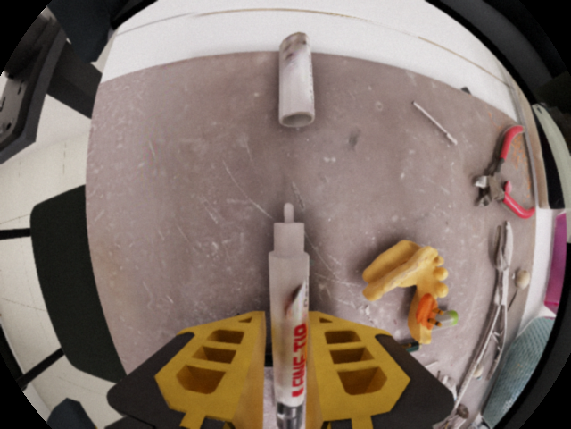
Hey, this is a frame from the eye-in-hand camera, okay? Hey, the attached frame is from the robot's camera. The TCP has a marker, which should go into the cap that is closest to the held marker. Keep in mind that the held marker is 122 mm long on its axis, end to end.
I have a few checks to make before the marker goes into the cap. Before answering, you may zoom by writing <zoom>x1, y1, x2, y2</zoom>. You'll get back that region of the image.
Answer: <zoom>130, 10, 440, 320</zoom>
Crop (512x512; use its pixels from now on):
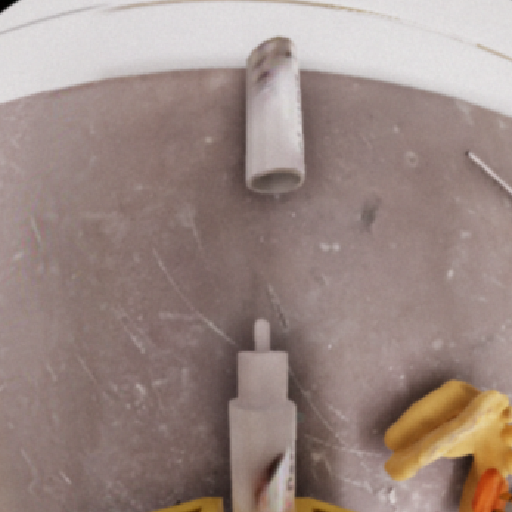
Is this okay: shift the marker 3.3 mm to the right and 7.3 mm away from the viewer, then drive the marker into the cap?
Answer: Yes. It's already straight, so go ahead.
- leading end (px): (261, 318)
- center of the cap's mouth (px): (275, 181)
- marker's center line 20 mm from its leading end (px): (262, 407)
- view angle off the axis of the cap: 66.6°
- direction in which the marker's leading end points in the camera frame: [-0.01, -1.00, -0.03]
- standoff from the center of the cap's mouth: 35.3 mm
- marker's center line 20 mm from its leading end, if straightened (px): (261, 407)
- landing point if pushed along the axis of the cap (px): (261, 170)
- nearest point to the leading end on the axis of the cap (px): (276, 319)
